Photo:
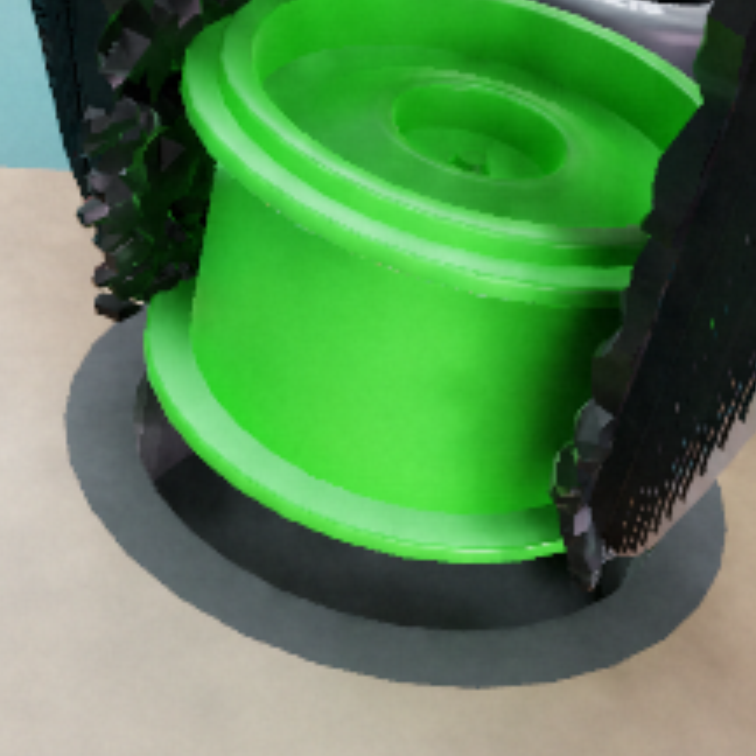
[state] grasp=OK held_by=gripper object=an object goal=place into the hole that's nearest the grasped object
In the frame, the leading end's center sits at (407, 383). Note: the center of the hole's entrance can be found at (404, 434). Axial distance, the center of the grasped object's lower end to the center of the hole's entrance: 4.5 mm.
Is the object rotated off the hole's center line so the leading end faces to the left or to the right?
left

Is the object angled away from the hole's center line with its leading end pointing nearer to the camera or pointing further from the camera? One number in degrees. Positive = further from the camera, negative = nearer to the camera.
4

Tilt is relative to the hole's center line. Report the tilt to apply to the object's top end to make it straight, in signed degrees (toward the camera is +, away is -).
-4°

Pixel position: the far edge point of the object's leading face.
(441, 251)

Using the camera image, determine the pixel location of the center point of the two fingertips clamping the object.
(386, 380)

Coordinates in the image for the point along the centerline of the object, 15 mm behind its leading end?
(462, 191)

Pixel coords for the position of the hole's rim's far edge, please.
(436, 304)

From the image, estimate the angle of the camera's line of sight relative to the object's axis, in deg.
53

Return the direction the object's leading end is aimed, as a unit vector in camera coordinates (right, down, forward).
[-0.23, 0.80, 0.56]

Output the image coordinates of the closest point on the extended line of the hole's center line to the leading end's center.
(418, 380)

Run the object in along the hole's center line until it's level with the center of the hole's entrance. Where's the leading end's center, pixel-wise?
(393, 437)
